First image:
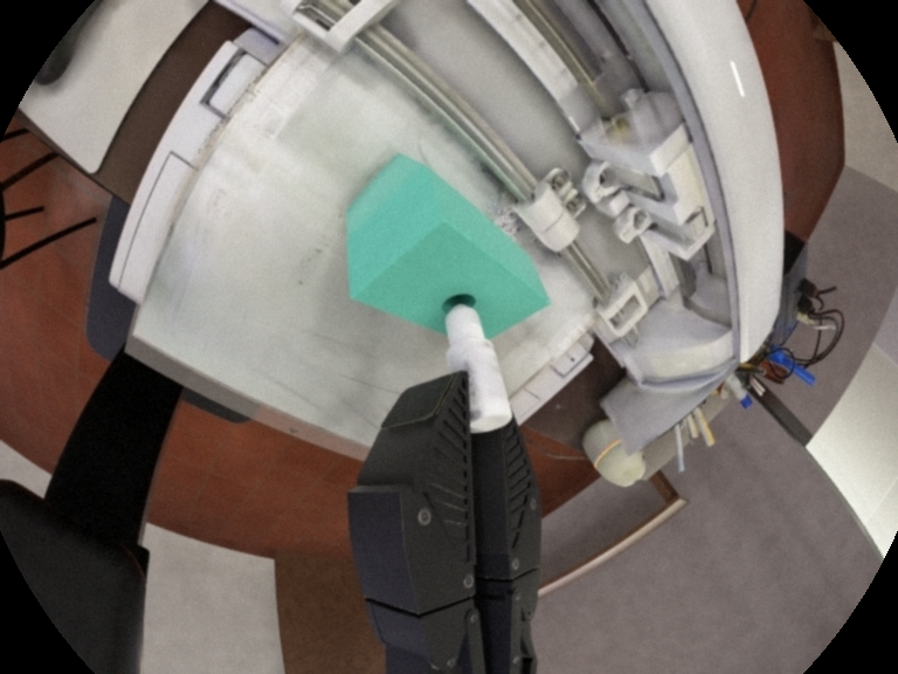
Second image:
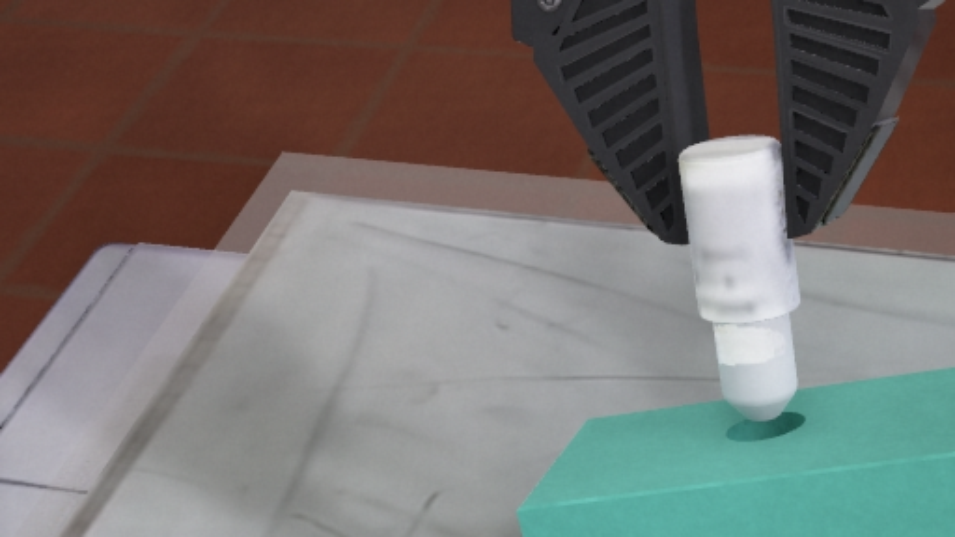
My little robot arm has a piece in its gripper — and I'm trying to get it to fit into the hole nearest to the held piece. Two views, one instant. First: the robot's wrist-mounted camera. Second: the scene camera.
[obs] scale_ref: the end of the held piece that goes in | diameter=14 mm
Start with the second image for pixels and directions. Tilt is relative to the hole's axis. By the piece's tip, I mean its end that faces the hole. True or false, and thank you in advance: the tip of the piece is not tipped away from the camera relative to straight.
False
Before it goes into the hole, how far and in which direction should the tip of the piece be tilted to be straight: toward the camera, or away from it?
3° toward the camera
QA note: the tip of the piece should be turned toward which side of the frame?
Right
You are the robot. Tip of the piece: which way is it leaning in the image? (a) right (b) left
b
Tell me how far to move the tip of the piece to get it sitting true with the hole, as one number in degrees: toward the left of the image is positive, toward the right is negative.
-5°
